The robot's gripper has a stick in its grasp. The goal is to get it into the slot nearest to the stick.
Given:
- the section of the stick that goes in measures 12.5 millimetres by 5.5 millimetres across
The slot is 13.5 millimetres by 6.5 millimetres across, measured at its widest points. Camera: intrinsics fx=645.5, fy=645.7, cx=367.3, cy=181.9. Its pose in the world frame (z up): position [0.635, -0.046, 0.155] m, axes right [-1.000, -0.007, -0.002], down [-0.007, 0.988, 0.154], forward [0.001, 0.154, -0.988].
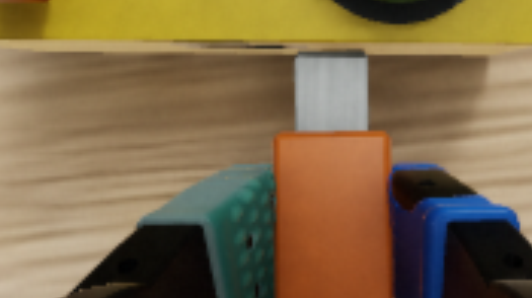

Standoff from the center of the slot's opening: 1.4 mm
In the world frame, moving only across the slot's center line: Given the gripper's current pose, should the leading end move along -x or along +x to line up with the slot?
+x
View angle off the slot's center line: 87 deg
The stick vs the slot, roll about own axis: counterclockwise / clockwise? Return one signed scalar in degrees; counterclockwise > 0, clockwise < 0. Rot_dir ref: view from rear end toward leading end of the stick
1
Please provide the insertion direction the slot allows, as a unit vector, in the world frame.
[0.00, -1.00, 0.00]
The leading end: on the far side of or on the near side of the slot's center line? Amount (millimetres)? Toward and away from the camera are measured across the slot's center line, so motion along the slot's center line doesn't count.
Hard to tell from this view: somewhere between 27.0 mm to the near side and 0.0 mm. I'd look again from closer, or from another side.
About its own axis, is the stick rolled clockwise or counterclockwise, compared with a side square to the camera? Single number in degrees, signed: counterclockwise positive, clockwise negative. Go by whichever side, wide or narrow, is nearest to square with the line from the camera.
4
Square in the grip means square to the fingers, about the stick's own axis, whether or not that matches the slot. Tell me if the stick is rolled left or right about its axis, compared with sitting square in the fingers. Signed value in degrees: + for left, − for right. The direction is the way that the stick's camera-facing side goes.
0
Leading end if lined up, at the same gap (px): (243, 53)
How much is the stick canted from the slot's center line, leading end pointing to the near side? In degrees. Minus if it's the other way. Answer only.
-10
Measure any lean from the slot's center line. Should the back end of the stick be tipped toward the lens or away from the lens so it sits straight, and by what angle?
Away from the lens, 10°
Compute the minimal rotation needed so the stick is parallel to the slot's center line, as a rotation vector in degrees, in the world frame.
[-10, 0, -1]
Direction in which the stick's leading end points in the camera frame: [-0.01, -1.00, 0.02]
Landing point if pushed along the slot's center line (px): (331, 44)
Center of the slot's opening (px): (243, 46)
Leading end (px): (331, 52)
